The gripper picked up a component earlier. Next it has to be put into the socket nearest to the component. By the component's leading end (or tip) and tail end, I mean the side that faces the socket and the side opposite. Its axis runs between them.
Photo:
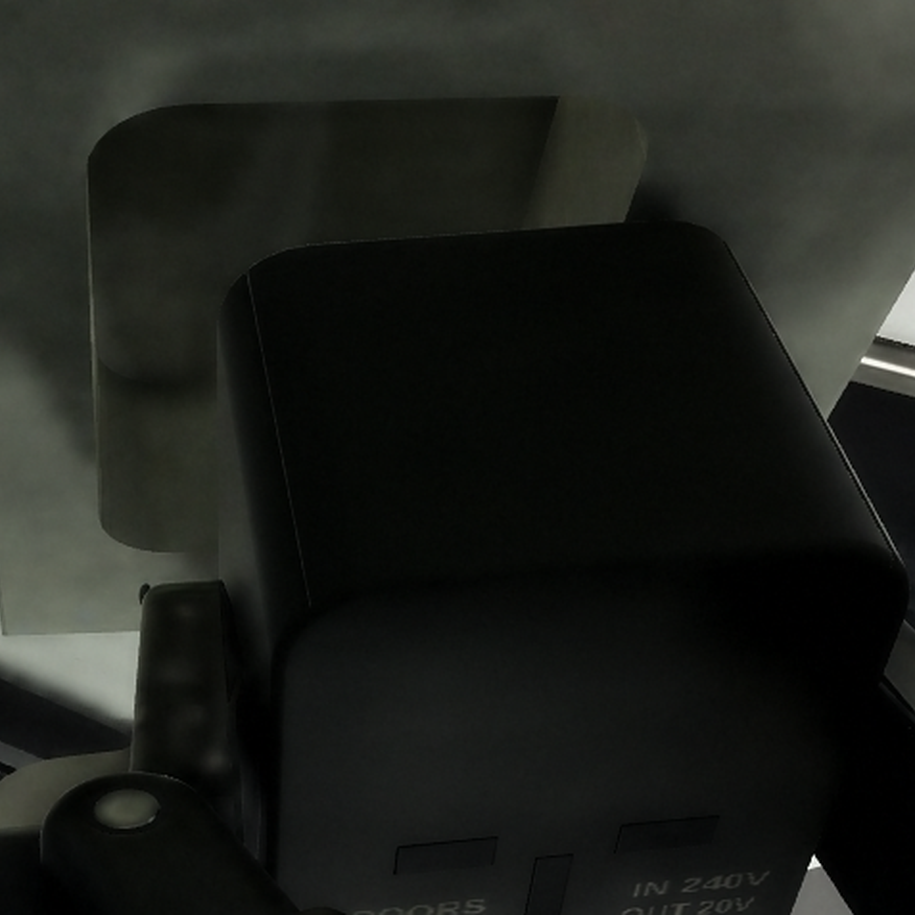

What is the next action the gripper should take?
Tilt the component's tail end 5° left and 14° away from the camera, pivoting on its leading end. Shift the component 9.3 mm left and 12.2 mm towards the camera. Then guide it straight in.

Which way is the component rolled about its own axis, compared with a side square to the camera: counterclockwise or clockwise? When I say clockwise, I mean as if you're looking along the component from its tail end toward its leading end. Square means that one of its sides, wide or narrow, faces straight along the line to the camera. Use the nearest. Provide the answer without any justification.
Clockwise
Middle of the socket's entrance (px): [335, 364]
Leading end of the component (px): [450, 525]
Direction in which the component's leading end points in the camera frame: [-0.10, -0.65, 0.75]
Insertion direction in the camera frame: [-0.05, -0.82, 0.57]
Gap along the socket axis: 13.3 mm
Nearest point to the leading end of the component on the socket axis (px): [348, 476]
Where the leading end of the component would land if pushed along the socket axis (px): [433, 416]
